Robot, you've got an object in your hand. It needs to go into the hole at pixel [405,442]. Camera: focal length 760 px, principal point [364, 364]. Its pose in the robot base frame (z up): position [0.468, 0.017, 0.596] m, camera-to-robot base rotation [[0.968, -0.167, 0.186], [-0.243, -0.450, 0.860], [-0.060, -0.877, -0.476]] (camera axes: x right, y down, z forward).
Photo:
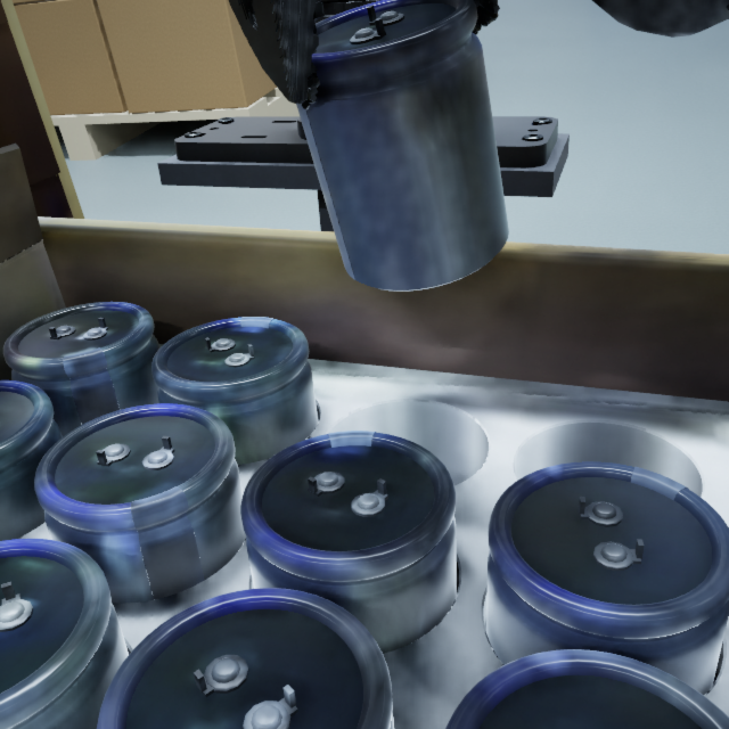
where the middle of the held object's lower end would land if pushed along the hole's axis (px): [429, 404]
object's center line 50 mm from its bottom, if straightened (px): [420, 9]
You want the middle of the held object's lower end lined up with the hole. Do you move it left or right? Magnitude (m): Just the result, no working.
left, 0.0063 m
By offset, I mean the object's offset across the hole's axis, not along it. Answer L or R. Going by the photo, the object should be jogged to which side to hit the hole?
L
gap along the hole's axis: 0.0424 m
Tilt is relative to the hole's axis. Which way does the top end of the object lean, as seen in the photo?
Left
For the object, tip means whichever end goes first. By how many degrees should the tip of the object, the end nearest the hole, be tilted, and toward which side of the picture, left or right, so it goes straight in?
10° to the left
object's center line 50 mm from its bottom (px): [375, 22]
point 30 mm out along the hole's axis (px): [400, 329]
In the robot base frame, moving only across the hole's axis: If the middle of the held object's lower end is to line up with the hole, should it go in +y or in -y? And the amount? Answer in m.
-y, 0.0143 m
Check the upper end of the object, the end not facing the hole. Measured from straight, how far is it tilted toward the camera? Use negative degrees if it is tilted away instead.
8°
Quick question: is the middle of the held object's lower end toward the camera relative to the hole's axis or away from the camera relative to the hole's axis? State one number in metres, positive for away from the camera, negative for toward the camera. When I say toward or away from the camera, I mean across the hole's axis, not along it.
0.0168
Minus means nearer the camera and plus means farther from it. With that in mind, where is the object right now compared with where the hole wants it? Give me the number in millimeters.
+16.8 mm
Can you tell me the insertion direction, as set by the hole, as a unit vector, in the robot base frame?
[0.00, 0.00, -1.00]
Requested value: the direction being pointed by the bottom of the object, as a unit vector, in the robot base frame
[0.21, 0.09, -0.97]
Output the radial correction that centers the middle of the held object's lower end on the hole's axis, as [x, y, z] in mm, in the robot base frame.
[-10.8, -14.3, 0.0]
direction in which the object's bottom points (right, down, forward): [0.24, 0.78, 0.58]
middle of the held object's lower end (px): [425, 248]
